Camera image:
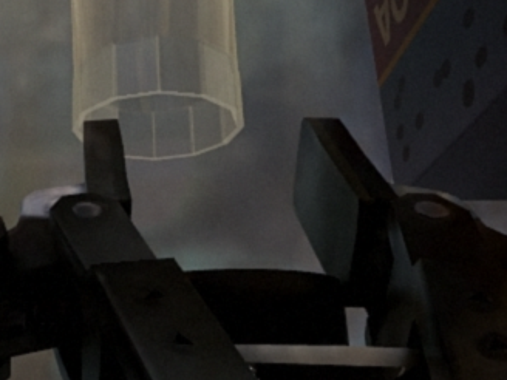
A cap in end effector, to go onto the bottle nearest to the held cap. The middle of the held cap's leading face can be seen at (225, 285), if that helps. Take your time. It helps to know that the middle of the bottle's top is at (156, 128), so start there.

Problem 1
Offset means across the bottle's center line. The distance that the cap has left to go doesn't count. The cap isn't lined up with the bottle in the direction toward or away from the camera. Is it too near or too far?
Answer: Too near
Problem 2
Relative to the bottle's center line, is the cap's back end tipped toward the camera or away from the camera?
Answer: Away
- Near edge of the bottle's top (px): (151, 91)
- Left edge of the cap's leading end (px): (115, 286)
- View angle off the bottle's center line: 66 deg
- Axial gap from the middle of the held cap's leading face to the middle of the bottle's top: 34.0 mm
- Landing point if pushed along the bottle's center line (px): (214, 119)
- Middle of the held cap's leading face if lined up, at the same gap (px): (162, 289)
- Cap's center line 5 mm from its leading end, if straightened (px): (226, 311)
